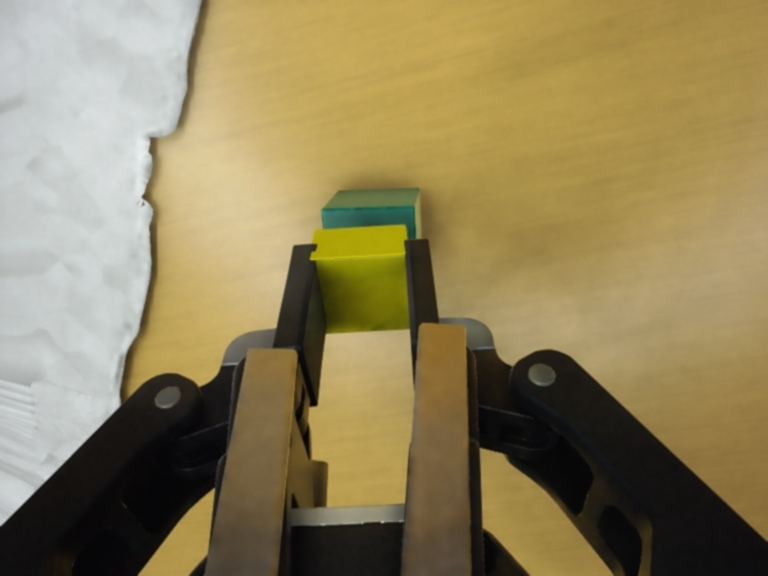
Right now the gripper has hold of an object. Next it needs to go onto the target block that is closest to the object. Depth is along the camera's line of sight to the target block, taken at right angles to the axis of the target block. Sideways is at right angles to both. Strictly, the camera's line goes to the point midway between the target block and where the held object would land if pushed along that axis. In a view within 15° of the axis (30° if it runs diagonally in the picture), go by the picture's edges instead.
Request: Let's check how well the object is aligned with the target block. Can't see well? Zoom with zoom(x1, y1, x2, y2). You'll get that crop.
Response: zoom(290, 140, 490, 340)
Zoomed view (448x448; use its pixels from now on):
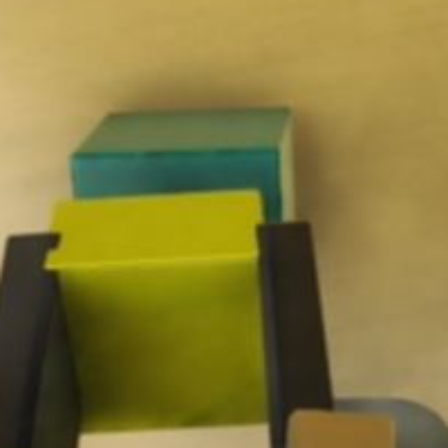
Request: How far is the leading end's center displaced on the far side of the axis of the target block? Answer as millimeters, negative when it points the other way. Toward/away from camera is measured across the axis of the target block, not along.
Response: -0.3
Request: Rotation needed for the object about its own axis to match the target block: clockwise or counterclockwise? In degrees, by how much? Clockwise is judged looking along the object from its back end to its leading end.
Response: counterclockwise, 1°
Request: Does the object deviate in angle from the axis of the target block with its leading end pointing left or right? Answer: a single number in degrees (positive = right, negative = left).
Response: -13
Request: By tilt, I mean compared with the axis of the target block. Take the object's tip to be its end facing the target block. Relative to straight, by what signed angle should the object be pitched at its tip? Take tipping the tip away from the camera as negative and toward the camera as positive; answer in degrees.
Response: -11°
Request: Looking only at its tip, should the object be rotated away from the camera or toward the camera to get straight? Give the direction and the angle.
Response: Away from the camera, 11°
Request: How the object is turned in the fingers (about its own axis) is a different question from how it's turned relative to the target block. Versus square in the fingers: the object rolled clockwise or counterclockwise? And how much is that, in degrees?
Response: clockwise, 1°
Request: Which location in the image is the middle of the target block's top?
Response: x=179, y=247
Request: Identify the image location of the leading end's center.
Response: x=164, y=279
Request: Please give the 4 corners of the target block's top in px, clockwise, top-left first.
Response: x=67, y=153, x=280, y=147, x=288, y=337, x=86, y=339
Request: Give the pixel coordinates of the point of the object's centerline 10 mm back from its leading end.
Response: x=163, y=326
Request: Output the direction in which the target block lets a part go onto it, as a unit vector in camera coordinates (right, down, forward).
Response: [0.12, -0.38, 0.92]
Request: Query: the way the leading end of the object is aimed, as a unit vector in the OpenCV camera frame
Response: [-0.02, -0.61, 0.79]
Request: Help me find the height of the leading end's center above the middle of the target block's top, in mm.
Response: 14.2 mm
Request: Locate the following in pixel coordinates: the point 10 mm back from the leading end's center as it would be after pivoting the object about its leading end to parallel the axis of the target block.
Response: x=152, y=307
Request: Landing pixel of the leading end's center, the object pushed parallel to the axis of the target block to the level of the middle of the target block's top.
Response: x=179, y=244
